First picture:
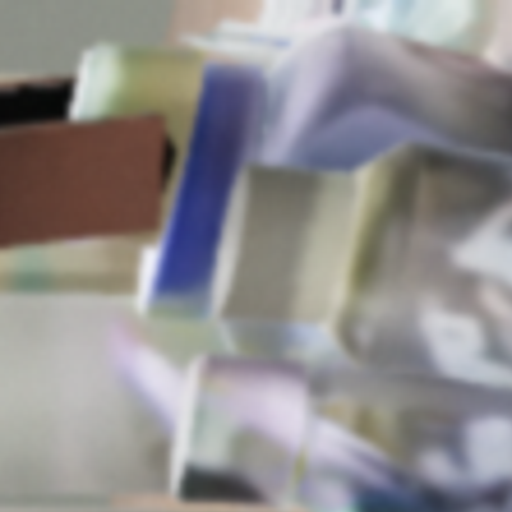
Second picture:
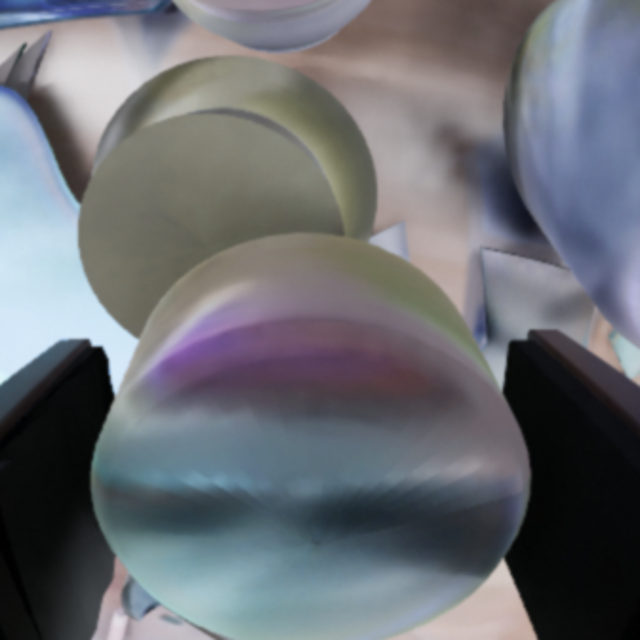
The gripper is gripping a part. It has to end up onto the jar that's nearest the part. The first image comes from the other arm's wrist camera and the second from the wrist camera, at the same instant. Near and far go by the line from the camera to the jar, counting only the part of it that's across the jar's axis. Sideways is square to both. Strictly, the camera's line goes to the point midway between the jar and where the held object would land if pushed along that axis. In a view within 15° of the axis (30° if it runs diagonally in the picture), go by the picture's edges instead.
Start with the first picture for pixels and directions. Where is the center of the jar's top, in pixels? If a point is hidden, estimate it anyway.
(229, 240)
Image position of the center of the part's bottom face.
(178, 148)
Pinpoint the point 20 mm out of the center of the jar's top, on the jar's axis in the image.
(132, 236)
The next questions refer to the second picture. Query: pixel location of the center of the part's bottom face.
(308, 411)
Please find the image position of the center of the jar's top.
(208, 246)
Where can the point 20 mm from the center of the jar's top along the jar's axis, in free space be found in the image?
(181, 302)
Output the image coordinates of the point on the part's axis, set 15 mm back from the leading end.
(310, 491)
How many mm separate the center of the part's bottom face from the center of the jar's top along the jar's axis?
13 mm
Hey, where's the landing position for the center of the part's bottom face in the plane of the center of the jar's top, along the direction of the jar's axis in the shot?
(306, 361)
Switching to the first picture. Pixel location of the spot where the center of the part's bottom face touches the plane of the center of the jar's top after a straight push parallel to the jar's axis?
(243, 152)
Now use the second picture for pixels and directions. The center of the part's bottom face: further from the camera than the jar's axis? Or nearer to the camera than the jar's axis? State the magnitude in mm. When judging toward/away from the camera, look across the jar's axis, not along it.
16 mm further
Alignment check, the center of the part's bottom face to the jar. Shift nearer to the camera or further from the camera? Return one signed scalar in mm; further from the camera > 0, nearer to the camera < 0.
-16
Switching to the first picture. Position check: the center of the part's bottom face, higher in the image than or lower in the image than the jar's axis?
higher
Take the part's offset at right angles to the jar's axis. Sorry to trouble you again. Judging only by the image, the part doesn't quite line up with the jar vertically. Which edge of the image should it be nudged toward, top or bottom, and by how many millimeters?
Bottom, 21 mm
